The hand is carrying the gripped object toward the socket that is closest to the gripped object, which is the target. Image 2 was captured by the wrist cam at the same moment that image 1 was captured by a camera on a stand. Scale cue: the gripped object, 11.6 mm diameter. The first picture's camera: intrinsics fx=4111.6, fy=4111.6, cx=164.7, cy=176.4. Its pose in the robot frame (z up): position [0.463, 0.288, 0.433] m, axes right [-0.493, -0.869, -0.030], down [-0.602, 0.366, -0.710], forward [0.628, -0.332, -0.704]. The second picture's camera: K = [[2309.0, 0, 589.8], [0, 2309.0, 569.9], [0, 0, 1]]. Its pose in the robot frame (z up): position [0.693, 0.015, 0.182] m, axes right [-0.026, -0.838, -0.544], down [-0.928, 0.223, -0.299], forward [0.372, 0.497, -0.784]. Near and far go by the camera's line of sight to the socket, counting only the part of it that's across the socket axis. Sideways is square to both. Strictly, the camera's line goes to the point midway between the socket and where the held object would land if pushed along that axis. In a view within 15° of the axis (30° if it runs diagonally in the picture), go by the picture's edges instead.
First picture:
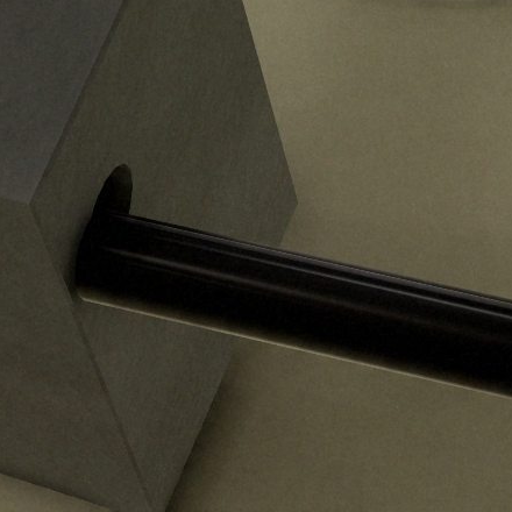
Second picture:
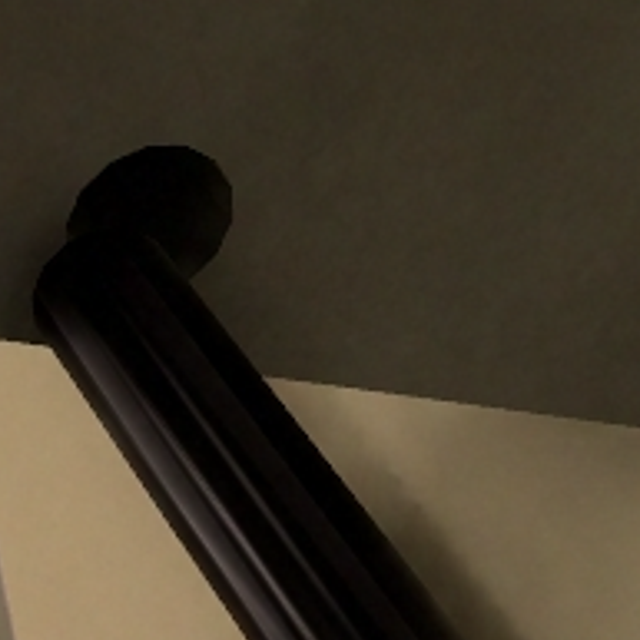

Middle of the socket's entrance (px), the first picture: [109, 217]
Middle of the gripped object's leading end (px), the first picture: [94, 254]
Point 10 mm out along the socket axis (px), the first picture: [183, 239]
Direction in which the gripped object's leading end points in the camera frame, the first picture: [-0.92, -0.20, 0.34]
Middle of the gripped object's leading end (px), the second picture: [103, 293]
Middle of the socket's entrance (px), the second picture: [150, 223]
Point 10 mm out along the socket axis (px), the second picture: [205, 294]
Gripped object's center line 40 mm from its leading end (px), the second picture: [321, 594]
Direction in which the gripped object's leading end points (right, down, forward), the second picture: [-0.50, -0.57, 0.65]
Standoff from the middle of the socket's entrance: 0.9 mm
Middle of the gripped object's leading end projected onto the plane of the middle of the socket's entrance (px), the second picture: [99, 287]
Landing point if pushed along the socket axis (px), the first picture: [87, 252]
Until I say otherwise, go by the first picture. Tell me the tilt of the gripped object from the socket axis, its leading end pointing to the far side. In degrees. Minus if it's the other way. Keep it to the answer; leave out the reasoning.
2
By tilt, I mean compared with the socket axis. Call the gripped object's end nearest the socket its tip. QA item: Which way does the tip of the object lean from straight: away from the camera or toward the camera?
The tip leans 2° away from the camera.
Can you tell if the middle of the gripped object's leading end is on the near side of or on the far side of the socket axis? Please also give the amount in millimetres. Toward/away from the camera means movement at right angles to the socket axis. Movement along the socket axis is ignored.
Near side, 4.2 mm
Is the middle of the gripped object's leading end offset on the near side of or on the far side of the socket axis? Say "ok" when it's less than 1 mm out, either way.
Near side
